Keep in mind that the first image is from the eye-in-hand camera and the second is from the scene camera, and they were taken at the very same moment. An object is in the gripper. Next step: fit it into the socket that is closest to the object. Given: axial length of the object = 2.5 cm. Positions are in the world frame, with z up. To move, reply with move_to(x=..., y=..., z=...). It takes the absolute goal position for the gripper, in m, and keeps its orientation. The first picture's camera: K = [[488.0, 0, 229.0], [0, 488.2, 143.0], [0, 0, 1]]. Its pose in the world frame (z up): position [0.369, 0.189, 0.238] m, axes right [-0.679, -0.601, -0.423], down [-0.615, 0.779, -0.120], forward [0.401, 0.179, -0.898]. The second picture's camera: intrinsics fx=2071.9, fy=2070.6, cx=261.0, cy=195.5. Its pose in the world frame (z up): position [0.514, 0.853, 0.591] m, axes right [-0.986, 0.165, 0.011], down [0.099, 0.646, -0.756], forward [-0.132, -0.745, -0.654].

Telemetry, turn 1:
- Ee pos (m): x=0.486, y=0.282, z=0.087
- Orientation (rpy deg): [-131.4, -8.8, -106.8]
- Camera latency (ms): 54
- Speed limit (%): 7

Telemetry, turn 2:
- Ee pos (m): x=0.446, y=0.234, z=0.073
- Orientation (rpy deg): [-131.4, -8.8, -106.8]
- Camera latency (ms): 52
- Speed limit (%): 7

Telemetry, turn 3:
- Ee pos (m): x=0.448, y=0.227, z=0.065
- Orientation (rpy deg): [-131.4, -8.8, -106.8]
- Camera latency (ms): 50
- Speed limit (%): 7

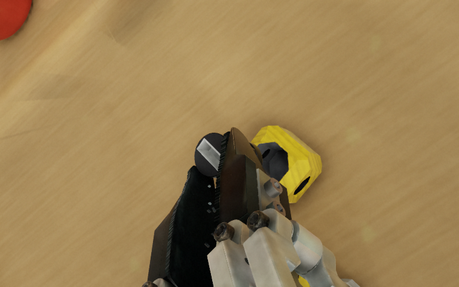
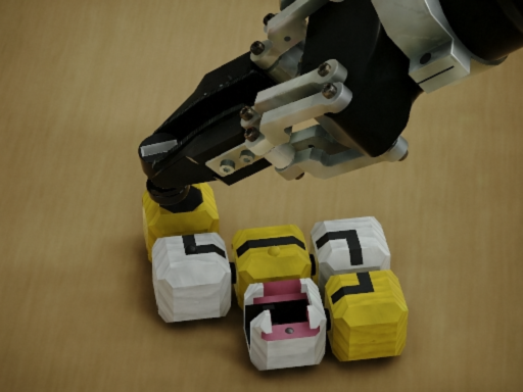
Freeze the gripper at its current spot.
move_to(x=0.448, y=0.227, z=0.065)

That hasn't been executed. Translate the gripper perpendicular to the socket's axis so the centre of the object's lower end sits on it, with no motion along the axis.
move_to(x=0.443, y=0.223, z=0.065)

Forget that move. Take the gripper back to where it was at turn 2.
move_to(x=0.446, y=0.234, z=0.073)
